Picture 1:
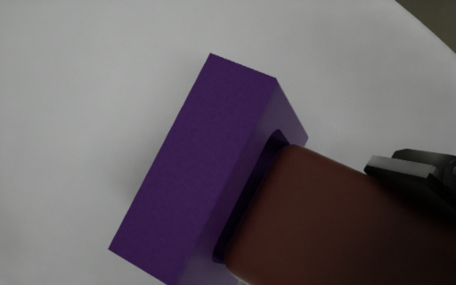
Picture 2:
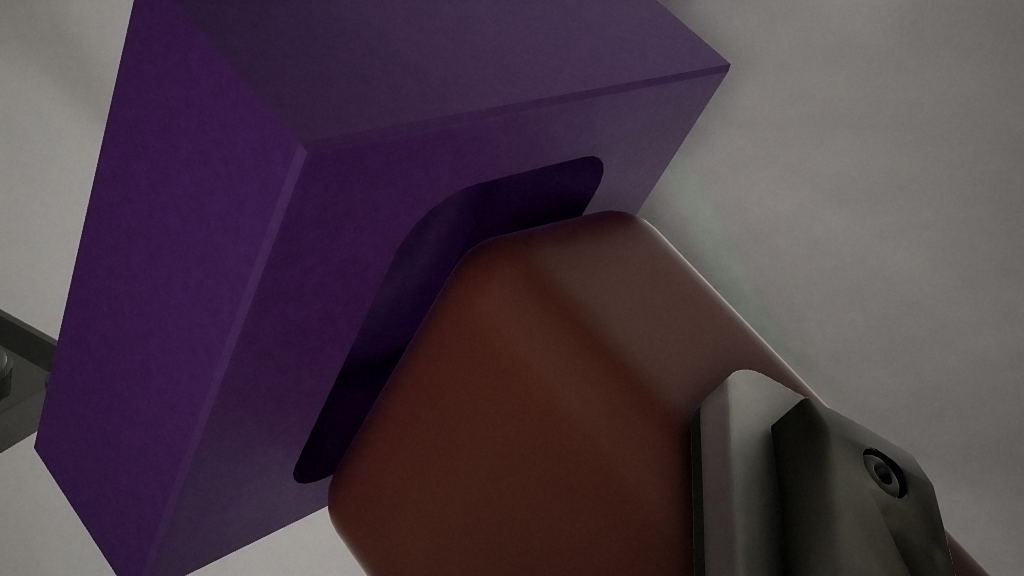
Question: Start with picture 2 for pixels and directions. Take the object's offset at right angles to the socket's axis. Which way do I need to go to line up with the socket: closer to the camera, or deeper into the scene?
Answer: Closer to the camera.
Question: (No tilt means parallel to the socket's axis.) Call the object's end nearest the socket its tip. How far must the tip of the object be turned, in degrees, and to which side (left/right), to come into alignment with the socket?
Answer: 2 degrees, left
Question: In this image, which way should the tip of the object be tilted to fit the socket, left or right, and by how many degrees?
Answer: Left, 2 degrees
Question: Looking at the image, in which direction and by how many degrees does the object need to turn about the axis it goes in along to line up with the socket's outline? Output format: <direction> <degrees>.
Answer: counterclockwise 3
